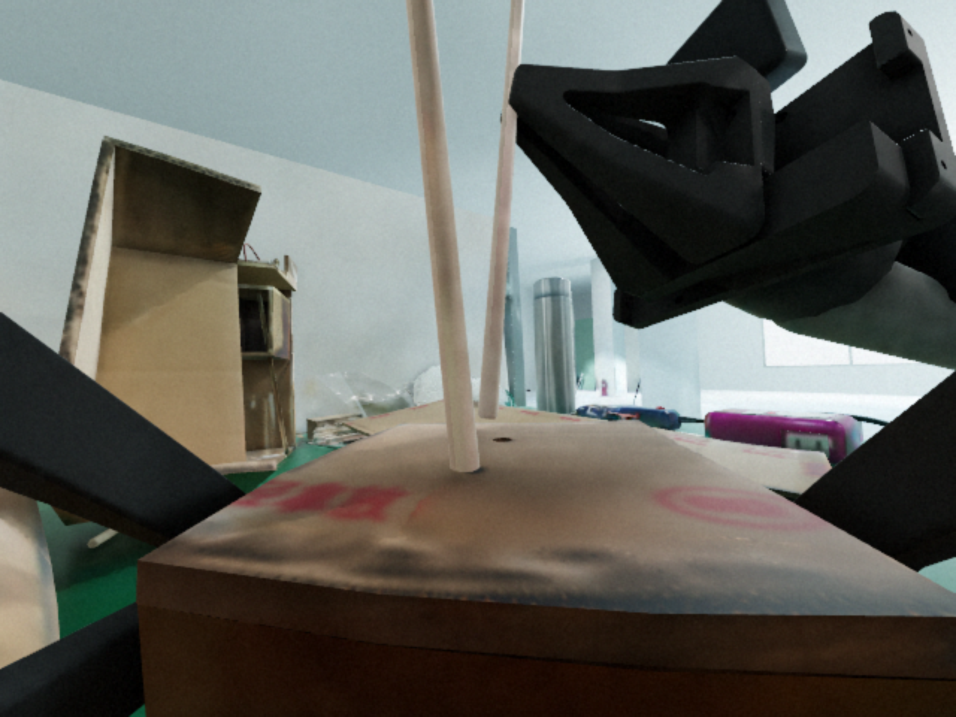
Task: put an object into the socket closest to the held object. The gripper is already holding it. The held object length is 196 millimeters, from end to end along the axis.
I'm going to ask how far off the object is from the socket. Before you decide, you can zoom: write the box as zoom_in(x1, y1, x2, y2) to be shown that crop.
zoom_in(410, 300, 610, 500)
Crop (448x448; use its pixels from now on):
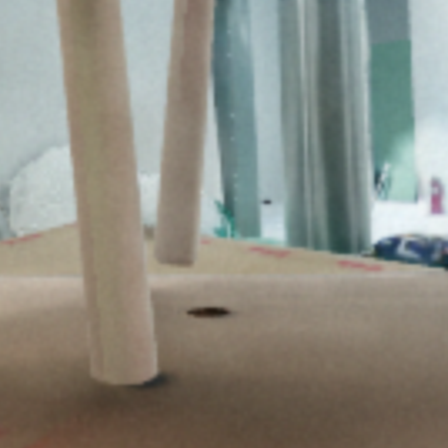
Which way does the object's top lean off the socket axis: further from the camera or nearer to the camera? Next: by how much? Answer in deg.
Further, 12°
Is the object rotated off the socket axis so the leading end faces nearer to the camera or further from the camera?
Nearer
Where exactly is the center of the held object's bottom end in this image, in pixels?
(175, 264)
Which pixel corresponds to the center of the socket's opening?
(208, 312)
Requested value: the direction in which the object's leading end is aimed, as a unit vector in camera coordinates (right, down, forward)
[-0.08, 0.97, -0.24]
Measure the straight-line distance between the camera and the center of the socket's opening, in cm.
8.1 cm
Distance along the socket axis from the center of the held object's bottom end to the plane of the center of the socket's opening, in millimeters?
4.7 mm
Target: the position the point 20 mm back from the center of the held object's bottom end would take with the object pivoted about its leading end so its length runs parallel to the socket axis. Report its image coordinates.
(168, 75)
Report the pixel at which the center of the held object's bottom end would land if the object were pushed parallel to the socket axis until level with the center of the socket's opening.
(176, 310)
